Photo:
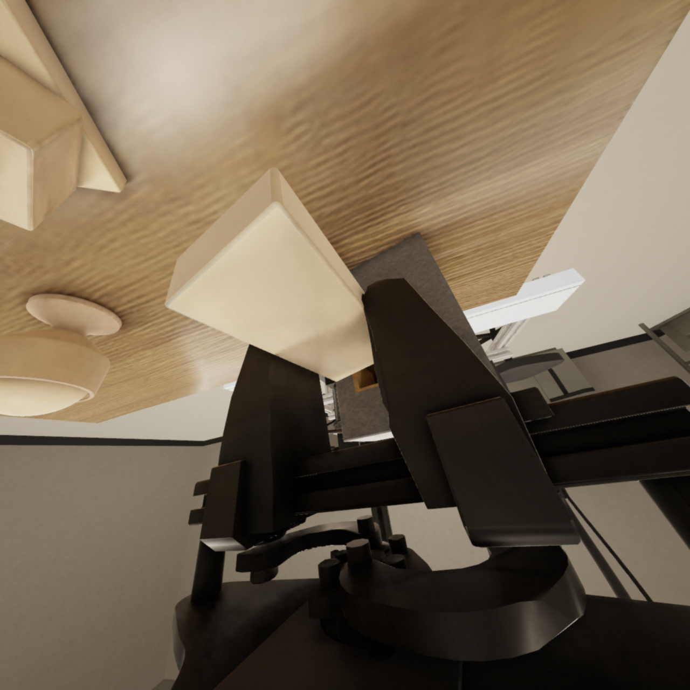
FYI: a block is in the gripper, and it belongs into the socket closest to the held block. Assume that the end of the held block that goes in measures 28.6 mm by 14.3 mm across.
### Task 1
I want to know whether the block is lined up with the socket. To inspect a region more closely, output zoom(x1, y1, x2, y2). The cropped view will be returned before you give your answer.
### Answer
zoom(110, 160, 490, 540)
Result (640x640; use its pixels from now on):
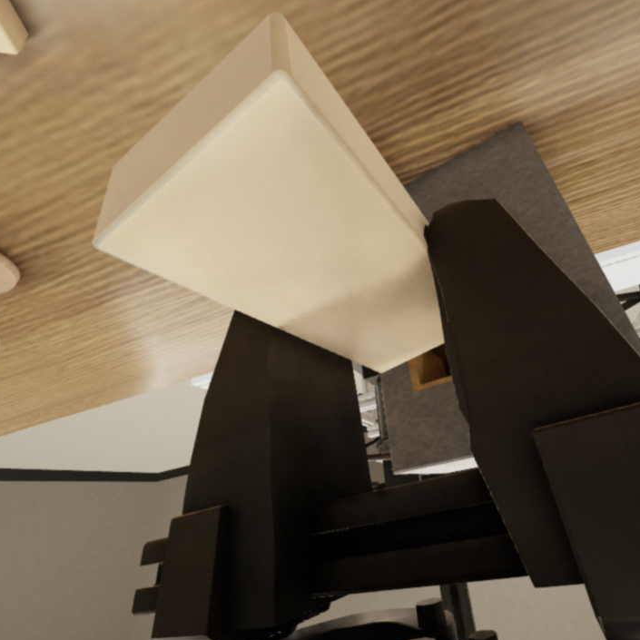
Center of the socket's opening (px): [458, 346]
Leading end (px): [423, 325]
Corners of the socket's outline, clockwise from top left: [411, 337], [498, 305], [515, 355], [419, 385]
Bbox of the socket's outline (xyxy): [411, 305, 515, 385]
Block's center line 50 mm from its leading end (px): [261, 192]
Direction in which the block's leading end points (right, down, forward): [0.48, 0.37, 0.80]
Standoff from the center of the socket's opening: 29.3 mm
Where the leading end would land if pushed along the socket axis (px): [463, 356]
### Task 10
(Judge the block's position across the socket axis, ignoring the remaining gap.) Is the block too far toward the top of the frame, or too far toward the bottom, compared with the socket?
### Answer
Too far toward the bottom
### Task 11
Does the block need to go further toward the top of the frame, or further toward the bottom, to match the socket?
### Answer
Further toward the top
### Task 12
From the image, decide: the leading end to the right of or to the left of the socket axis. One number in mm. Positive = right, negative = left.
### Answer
1.2
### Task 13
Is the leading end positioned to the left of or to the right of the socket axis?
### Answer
Right
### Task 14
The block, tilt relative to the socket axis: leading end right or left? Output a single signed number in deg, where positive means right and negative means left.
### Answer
0
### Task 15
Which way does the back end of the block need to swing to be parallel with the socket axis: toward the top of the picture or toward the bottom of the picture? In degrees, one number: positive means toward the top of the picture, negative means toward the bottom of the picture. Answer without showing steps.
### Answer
0
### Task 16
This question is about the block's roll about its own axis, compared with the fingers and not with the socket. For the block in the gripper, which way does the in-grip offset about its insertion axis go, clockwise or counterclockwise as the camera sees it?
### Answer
counterclockwise
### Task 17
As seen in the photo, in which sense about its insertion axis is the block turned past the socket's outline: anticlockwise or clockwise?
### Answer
anticlockwise
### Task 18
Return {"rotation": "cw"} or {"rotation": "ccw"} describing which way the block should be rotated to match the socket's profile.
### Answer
{"rotation": "cw"}
